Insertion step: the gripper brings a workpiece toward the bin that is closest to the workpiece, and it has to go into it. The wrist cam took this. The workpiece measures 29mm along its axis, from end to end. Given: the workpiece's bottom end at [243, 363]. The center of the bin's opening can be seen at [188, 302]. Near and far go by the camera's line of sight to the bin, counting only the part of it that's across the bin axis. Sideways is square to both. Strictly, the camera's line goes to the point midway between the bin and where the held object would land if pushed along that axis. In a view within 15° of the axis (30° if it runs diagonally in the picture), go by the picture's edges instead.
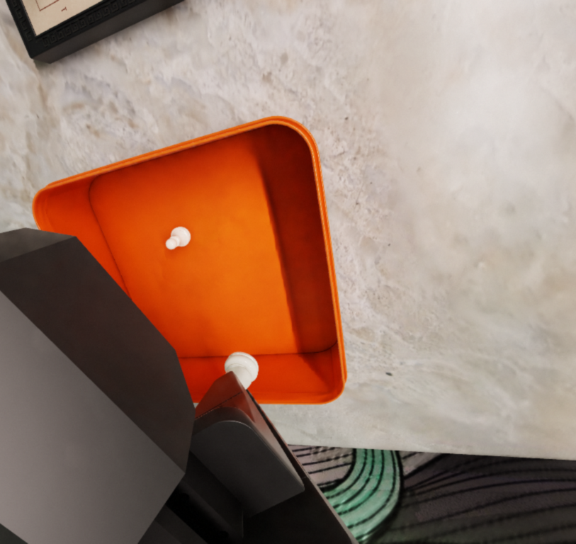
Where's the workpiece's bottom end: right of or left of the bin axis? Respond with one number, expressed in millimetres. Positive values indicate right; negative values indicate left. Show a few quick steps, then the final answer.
Leading end at [243, 363], bin at [188, 302]
Gap along the axis ≈ 32.9 mm
Pushed straight in, it lands at [253, 327]
Its miss has a component of 69.2 px right
Scale that way ≈ 1.54 px/mm
Offset = 69.2 / 1.54 = 44.9 mm
=> 44.9

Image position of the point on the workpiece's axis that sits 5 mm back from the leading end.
[240, 370]

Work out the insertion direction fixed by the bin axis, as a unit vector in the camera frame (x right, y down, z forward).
[0.23, -0.42, 0.88]
